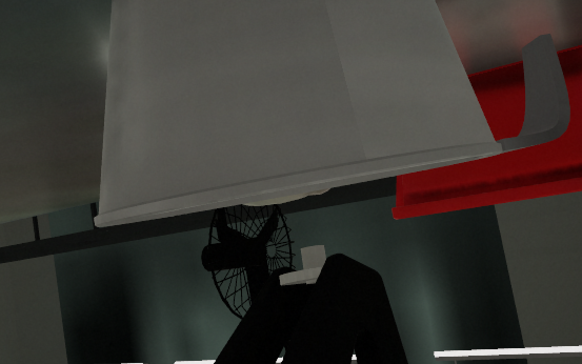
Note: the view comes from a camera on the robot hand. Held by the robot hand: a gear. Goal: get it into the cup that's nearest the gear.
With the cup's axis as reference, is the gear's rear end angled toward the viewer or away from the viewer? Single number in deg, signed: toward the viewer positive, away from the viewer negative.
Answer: 10
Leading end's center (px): (312, 247)
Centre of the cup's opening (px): (303, 190)
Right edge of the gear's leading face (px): (324, 245)
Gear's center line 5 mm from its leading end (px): (315, 270)
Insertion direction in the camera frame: [-0.18, -0.98, 0.10]
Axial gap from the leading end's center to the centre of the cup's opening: 13 mm
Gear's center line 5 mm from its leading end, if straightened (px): (316, 270)
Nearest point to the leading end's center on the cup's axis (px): (312, 243)
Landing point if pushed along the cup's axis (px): (302, 190)
